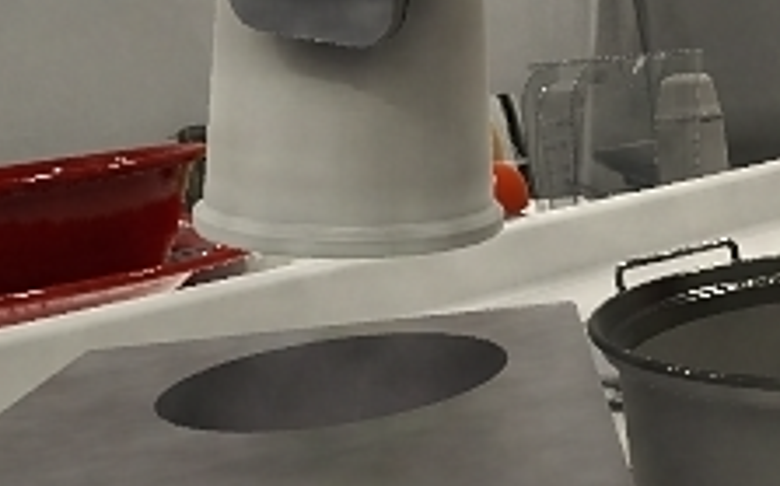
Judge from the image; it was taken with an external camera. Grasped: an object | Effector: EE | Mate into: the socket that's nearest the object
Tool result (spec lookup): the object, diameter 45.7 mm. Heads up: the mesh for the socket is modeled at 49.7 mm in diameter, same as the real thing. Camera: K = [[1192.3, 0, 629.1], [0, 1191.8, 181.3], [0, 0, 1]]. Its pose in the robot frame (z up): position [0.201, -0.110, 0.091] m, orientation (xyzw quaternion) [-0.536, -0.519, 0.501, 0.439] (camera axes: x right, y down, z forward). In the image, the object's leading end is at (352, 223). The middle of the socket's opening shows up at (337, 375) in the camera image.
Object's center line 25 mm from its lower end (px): (354, 58)
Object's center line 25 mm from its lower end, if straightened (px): (335, 58)
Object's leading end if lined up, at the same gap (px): (321, 235)
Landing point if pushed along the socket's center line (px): (367, 356)

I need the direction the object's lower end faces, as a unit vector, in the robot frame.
[-0.06, -0.13, -0.99]
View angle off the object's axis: 78°

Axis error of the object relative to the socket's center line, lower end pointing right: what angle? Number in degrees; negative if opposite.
-6

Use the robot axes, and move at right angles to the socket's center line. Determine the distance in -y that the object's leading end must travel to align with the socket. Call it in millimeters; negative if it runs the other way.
1.8

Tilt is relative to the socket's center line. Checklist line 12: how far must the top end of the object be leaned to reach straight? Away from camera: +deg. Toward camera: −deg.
5°
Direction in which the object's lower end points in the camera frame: [-0.05, 0.98, 0.17]
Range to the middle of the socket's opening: 18.1 cm

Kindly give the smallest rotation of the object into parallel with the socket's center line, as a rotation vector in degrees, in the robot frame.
[8, -3, 0]

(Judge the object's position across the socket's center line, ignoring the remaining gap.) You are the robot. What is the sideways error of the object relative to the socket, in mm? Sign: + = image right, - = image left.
+4.6 mm

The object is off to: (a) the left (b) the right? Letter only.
b
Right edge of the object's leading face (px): (502, 222)
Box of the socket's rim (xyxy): [154, 332, 508, 431]

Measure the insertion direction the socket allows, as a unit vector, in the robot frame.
[0.00, 0.00, -1.00]

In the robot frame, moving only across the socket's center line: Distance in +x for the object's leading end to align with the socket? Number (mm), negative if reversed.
10.1

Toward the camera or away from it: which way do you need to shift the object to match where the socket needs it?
Toward

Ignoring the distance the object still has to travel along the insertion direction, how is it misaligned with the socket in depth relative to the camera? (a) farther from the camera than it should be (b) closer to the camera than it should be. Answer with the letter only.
a
